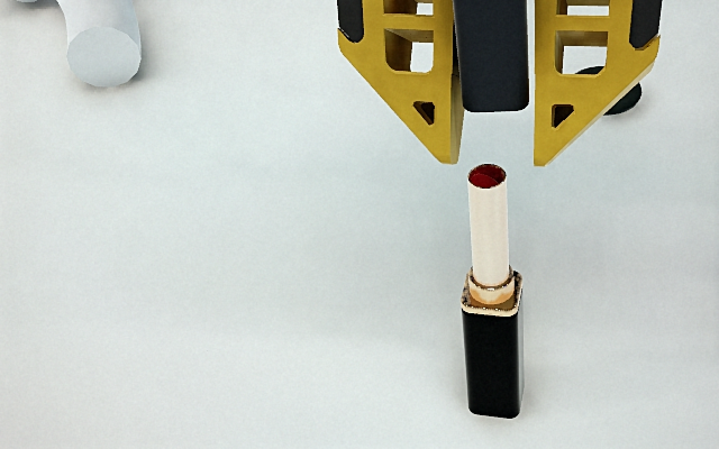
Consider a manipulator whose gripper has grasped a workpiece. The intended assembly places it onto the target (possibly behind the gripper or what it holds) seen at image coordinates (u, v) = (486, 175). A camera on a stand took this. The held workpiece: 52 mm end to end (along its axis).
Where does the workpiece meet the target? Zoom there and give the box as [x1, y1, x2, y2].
[330, 0, 610, 280]
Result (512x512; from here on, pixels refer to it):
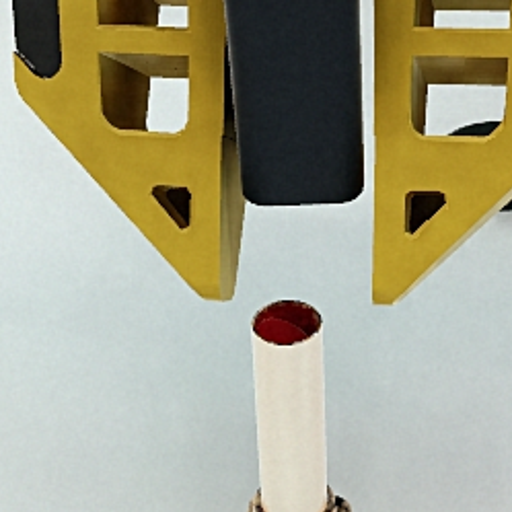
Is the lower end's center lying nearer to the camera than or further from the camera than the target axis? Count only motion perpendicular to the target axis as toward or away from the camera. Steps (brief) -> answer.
Lower end at [302, 160], target at [286, 322]
Gap along the axis ≈ 23.4 mm
Pushed straight on, it lands at [307, 306]
Its miss has a component of 14.7 px further from the camera
Scale that way ≈ 5.0 px/mm
Offset = 14.7 / 5.0 = 2.9 mm
Answer: further
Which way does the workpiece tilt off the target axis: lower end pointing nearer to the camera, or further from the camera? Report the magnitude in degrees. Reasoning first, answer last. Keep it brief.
If it were straight, the workpiece would be seen about 54° from end-on
It's seen about 44° from end-on
Its top leans 54 - 44 = 10° nearer to the camera, so its lower end points further from the camera
Answer: 10° further
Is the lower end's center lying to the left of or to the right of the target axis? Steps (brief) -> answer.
Lower end at [302, 160], target at [286, 322]
Gap along the axis ≈ 23.4 mm
Pushed straight on, it lands at [307, 306]
Its miss has a component of 21.9 px to the right
Scale that way ≈ 7.76 px/mm
Offset = 21.9 / 7.76 = 2.8 mm
Answer: right
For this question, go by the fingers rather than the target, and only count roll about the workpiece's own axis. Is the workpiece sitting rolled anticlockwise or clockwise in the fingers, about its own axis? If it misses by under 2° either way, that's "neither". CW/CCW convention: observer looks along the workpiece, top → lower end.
anticlockwise
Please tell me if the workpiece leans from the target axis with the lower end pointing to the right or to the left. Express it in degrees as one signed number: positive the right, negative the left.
+1
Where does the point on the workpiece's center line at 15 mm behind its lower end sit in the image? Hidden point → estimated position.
[297, 71]
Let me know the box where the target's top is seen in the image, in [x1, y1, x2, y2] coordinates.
[250, 299, 322, 345]
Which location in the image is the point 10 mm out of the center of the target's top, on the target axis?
[283, 262]
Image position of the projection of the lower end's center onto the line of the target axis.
[280, 176]
